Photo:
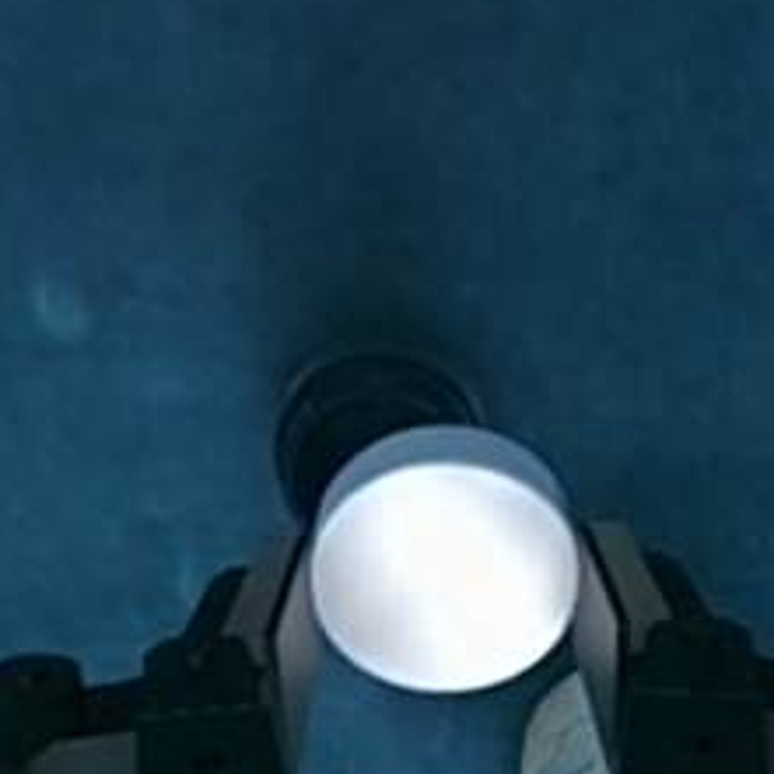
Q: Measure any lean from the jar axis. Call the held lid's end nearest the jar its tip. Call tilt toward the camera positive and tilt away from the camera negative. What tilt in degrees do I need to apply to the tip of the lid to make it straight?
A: -4°
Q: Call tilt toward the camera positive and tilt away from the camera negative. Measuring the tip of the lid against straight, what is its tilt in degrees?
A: +4°
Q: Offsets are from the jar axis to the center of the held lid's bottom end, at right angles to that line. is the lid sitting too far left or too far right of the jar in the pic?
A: too far right
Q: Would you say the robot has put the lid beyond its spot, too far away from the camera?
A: No
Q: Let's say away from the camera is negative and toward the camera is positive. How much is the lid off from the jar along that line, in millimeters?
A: +4.0 mm
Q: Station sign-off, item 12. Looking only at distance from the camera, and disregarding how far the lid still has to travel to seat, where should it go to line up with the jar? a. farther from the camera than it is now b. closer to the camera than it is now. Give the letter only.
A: a
